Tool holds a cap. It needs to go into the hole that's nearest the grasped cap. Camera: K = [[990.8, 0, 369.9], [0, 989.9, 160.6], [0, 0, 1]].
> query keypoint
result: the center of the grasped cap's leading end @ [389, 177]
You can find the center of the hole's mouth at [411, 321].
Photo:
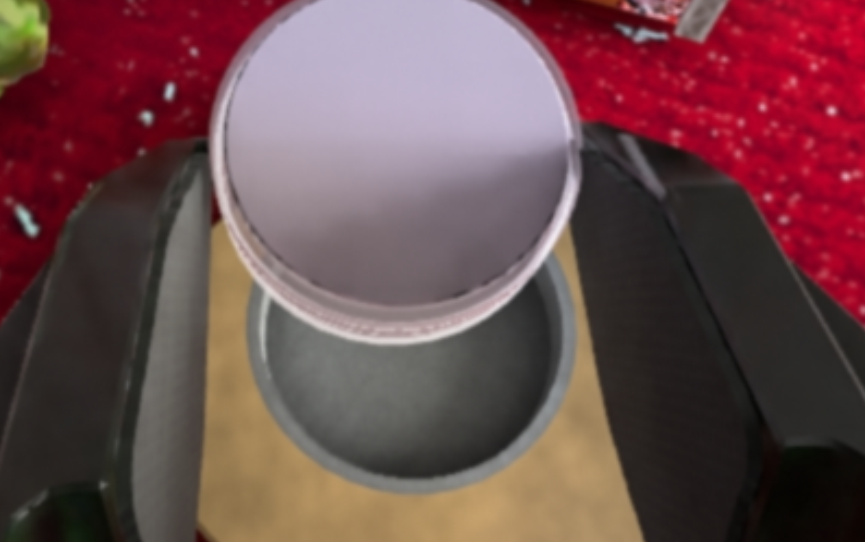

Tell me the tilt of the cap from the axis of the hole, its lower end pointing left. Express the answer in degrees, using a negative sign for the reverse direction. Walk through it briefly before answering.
Lower end at [389, 177]
10 mm back along its center line: [395, 146]
If it were straight, that would be at [394, 141]
The difference has a component of 2.2 px right
At about 9.6 px/mm, that's 2.2 / 9.6 = 0.2 mm
Its rear end leans asin(0.2 / 10) = 1° that way, so its lower end points left
So: 1
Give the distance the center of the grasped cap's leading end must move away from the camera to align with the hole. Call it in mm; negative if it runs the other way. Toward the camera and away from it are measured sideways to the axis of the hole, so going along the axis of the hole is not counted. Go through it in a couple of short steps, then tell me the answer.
Lower end at [389, 177], hole at [411, 321]
Gap along the axis ≈ 28.2 mm
Pushed straight in, it lands at [380, 254]
Its miss has a component of 59.9 px away from the camera
Scale that way ≈ 7.01 px/mm
Offset = 59.9 / 7.01 = 8.5 mm
So: -8.5
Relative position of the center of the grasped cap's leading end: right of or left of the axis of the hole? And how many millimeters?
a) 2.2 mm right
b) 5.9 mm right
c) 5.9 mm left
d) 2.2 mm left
c
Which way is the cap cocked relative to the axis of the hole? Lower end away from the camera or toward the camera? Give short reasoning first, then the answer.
If it were straight, the cap would be seen about 22° from end-on
It's seen about 19° from end-on
Its rear end leans 22 - 19 = 3° toward the camera, so its lower end points away from the camera
So: away
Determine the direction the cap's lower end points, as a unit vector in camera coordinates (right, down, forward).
[-0.04, 0.34, 0.94]
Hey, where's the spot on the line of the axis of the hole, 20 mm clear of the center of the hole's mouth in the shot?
[423, 279]
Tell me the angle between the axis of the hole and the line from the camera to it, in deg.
15°
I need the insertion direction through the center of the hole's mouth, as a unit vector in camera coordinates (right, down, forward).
[-0.03, 0.39, 0.92]
